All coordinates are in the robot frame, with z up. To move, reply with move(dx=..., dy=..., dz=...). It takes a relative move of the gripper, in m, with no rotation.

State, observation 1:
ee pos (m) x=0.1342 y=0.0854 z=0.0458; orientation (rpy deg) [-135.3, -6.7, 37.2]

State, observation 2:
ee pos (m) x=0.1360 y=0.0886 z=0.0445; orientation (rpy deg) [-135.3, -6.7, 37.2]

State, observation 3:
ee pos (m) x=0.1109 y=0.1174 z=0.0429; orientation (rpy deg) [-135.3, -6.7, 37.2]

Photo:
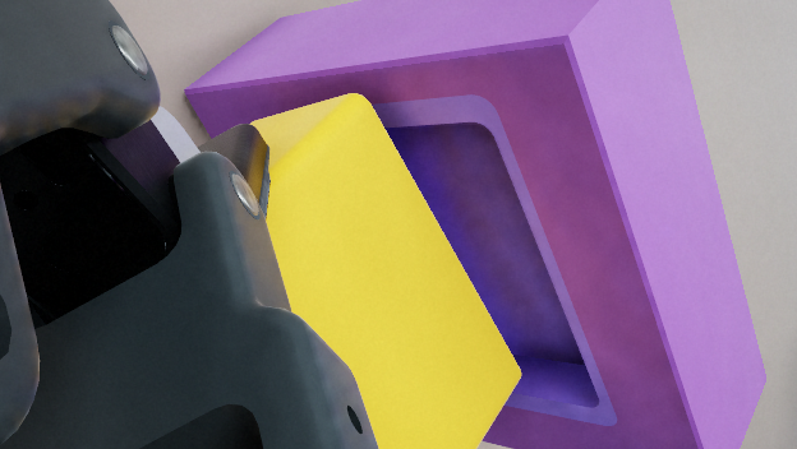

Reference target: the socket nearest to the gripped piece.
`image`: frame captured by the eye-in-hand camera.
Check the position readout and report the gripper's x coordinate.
0.1109
